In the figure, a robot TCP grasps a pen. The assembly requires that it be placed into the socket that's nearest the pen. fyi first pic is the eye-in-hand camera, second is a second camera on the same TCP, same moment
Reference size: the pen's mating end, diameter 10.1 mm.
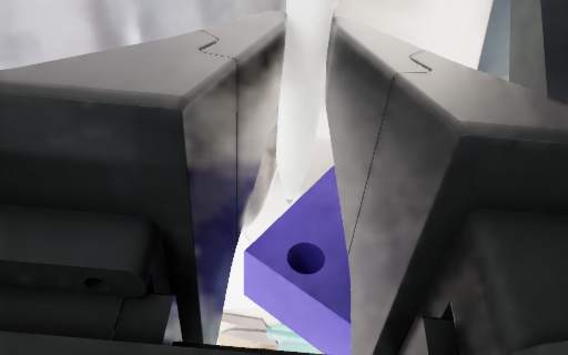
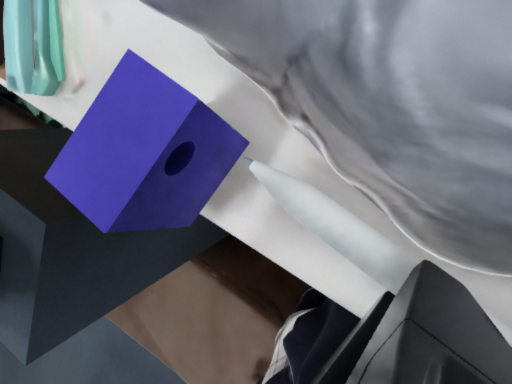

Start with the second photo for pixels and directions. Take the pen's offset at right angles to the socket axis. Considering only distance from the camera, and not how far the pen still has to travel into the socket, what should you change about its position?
Move it closer to the camera
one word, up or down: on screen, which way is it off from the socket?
up
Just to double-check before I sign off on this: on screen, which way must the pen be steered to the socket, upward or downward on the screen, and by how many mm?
Downward, 11.4 mm
